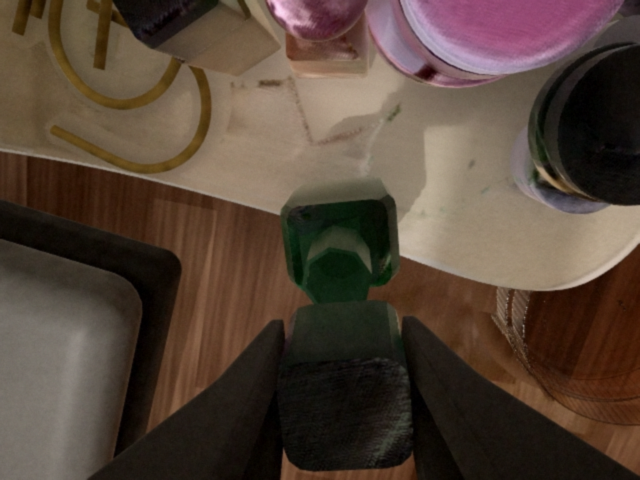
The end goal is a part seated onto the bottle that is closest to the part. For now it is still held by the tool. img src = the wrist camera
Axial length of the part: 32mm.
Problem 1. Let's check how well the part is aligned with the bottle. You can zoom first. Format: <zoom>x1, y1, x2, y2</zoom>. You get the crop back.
<zoom>220, 200, 500, 480</zoom>
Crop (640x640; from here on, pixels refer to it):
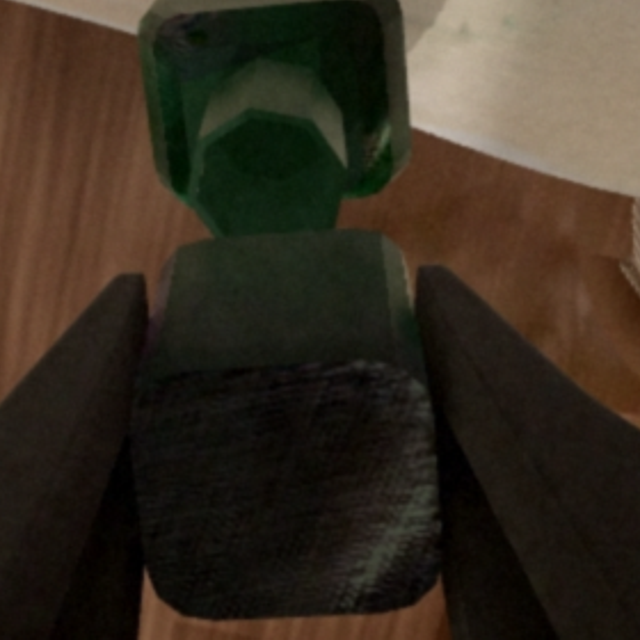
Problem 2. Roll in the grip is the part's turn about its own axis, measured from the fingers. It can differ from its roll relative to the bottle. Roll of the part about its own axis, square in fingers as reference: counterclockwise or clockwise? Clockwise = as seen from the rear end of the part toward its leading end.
counterclockwise
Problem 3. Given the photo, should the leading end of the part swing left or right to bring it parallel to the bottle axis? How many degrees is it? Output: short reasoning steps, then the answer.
Leading end at [288, 345]
30 mm back along its center line: [286, 482]
If it were straight, that would be at [284, 502]
The difference has a component of 0.9 px right
At about 10.54 px/mm, that's 0.9 / 10.54 = 0.1 mm
Its rear end leans asin(0.1 / 30) = 0° that way
Answer: 0°
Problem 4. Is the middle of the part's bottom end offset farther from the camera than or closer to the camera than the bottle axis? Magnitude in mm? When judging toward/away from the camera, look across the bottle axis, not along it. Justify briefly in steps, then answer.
Leading end at [288, 345], bottle at [266, 185]
Gap along the axis ≈ 28.7 mm
Pushed straight on, it lands at [291, 248]
Its miss has a component of 61.5 px farther from the camera
Scale that way ≈ 6.33 px/mm
Offset = 61.5 / 6.33 = 9.7 mm
Answer: 9.7 mm farther
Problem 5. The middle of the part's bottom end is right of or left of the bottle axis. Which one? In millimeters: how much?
4.3 mm right
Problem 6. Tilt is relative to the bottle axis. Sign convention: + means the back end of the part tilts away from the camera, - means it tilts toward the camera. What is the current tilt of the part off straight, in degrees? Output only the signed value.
-4
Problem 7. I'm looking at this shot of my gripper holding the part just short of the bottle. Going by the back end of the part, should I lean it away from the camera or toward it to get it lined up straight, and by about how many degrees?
Away from the camera, 4°
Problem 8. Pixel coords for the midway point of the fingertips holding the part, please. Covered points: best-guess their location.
[281, 313]
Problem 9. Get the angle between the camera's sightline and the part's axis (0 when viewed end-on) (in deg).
25
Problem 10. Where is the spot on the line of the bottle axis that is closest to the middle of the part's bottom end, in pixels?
[257, 270]
